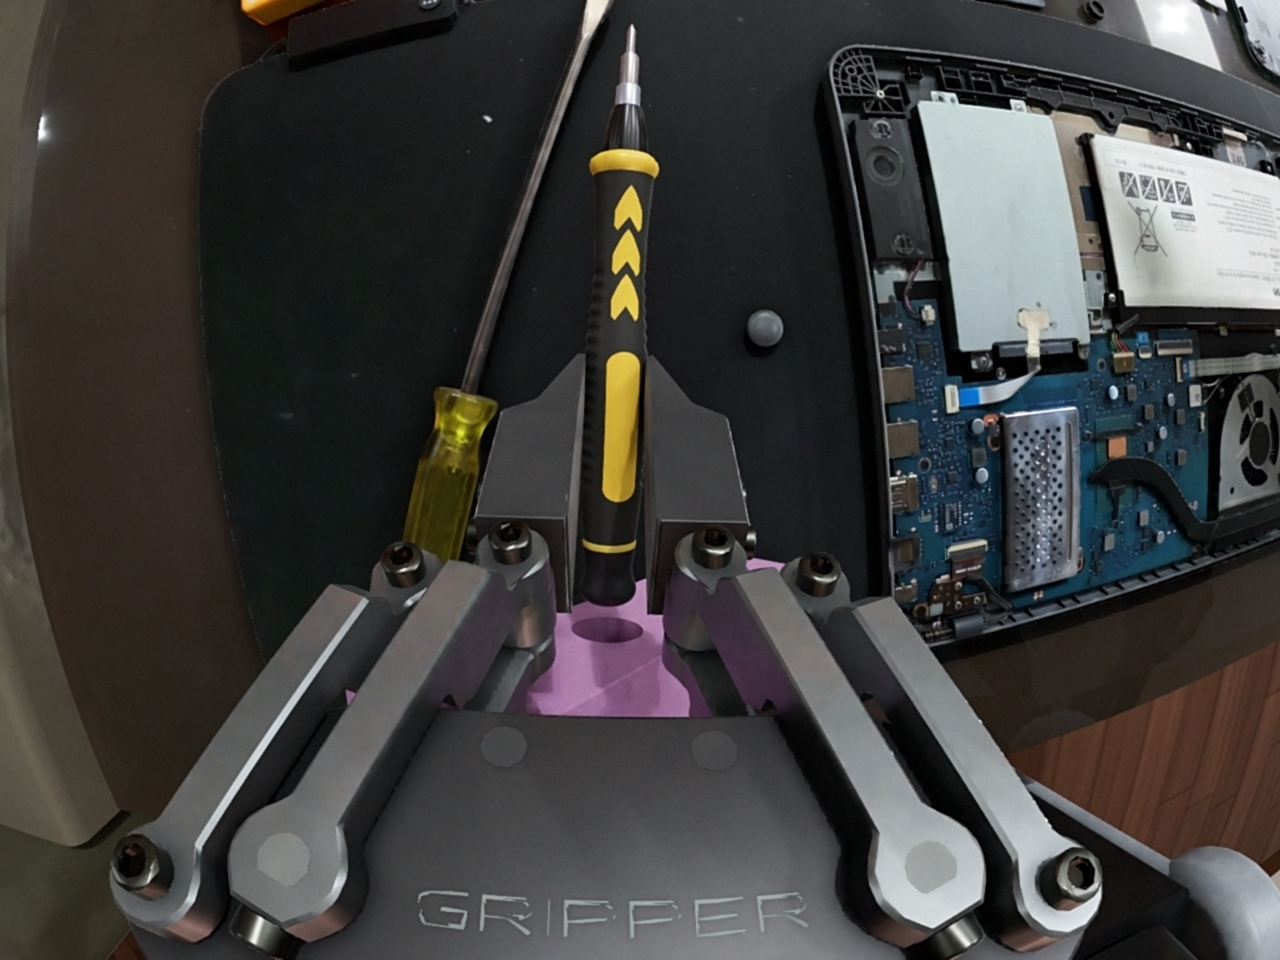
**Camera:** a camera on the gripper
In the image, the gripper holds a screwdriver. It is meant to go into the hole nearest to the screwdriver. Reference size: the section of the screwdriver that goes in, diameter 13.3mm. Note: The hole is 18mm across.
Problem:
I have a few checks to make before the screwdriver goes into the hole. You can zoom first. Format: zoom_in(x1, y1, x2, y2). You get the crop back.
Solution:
zoom_in(480, 380, 820, 720)
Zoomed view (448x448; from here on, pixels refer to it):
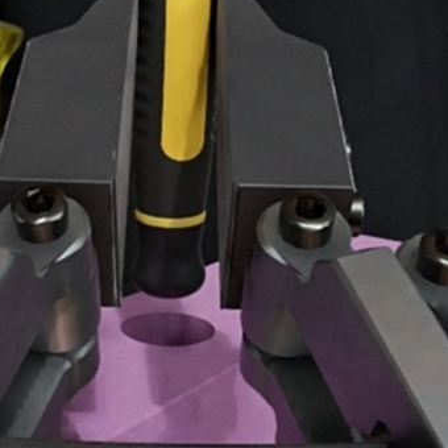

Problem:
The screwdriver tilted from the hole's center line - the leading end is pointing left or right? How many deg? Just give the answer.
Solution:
1 degree right

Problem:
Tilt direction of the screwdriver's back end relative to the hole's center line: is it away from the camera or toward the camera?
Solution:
toward

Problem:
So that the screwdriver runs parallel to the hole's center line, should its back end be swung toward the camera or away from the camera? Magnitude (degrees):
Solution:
5 degrees away

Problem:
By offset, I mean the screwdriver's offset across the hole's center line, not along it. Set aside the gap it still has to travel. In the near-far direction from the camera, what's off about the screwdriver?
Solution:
It's too near the camera.

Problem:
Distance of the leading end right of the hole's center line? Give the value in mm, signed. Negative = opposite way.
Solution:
0
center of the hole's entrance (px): (167,328)
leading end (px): (168,289)
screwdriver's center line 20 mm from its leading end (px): (171,180)
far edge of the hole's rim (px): (168,312)
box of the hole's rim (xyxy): [120, 312, 215, 346]
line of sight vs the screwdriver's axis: 67 degrees
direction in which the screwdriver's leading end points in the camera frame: [-0.04, 0.98, 0.21]
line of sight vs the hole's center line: 69 degrees
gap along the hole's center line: 11 mm
